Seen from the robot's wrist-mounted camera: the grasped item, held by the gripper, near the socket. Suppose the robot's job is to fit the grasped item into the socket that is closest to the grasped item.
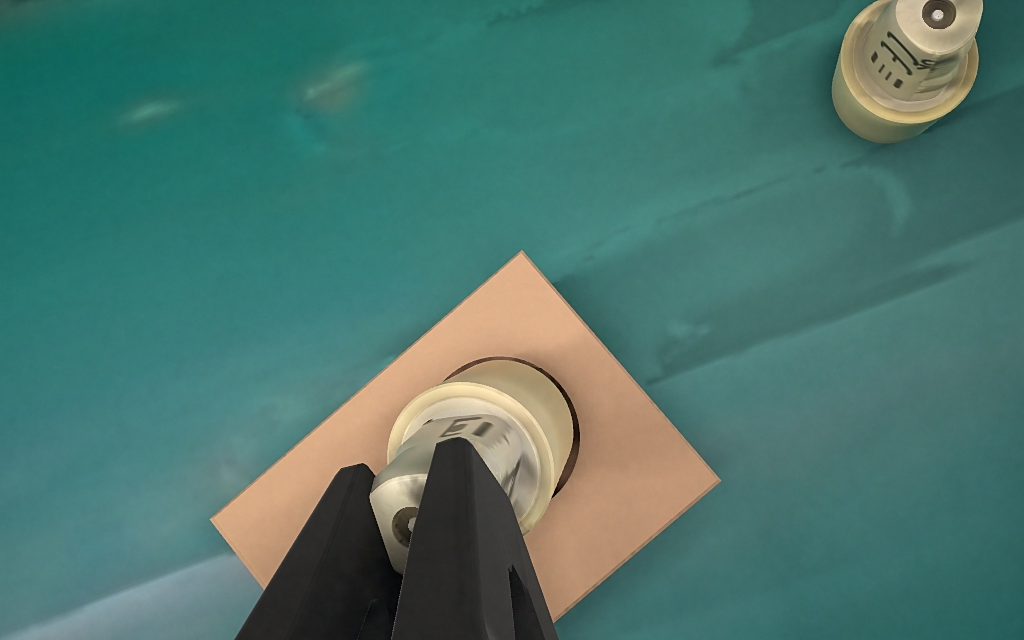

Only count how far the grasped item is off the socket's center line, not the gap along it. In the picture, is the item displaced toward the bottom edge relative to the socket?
No
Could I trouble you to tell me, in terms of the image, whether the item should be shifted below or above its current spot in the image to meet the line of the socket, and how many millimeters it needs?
Below, 1 mm
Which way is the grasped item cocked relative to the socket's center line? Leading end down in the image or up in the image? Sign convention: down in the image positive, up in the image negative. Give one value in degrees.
-15.9
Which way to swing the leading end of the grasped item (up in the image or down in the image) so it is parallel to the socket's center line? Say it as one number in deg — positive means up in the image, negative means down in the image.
-15.9
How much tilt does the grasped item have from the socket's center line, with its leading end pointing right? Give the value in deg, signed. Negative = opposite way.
7.4
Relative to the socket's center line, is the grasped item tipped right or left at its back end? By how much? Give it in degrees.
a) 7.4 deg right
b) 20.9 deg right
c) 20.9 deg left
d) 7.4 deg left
d
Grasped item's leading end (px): (506, 426)
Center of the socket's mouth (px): (500, 435)
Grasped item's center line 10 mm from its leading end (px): (488, 446)
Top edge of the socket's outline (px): (500, 355)
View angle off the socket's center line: 7.6 deg
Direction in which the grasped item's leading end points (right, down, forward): [0.24, -0.18, 0.95]
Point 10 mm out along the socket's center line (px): (491, 436)
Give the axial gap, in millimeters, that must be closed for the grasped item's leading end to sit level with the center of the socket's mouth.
Can't tell exactly when looking along the axis: about 0 to 11 mm. A side view would settle it.
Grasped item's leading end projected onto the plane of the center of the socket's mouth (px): (511, 426)
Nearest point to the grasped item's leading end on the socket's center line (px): (495, 436)
